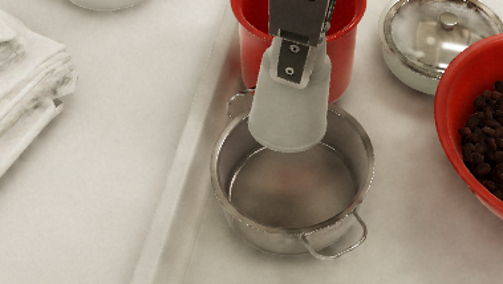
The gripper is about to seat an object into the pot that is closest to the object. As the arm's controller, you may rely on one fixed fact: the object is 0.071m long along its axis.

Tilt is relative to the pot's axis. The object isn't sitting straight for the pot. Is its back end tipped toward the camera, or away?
Away

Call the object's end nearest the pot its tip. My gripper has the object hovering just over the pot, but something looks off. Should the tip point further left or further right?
Further right.

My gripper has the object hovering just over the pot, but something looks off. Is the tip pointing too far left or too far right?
Too far left.

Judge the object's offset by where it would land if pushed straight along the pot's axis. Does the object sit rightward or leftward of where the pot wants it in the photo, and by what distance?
Leftward, 4.2 mm

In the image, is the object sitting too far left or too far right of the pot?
Left

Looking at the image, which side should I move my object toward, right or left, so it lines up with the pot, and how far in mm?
Right, 4.2 mm

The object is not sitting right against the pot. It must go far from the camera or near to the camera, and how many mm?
Near to the camera, by 14.1 mm.

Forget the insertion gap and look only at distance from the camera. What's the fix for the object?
Move it toward the camera.

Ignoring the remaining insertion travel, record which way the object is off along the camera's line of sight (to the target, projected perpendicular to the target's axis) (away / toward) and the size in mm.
Away, 14.1 mm
